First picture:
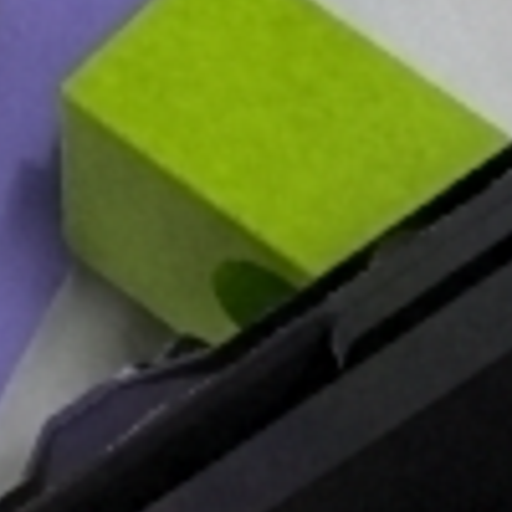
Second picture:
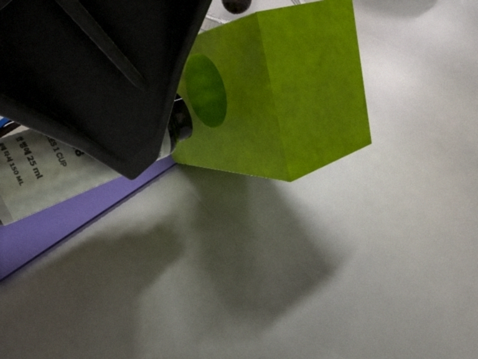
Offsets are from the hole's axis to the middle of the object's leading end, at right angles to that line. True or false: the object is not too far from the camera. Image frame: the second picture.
False
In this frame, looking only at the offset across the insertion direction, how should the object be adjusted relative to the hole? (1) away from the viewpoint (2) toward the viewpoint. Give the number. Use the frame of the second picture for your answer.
2
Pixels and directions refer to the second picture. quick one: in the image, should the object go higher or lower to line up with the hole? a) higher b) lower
a
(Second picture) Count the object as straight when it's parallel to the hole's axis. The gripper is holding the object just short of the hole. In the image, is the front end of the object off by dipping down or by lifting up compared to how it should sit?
up
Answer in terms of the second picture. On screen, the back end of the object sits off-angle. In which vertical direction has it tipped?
Down
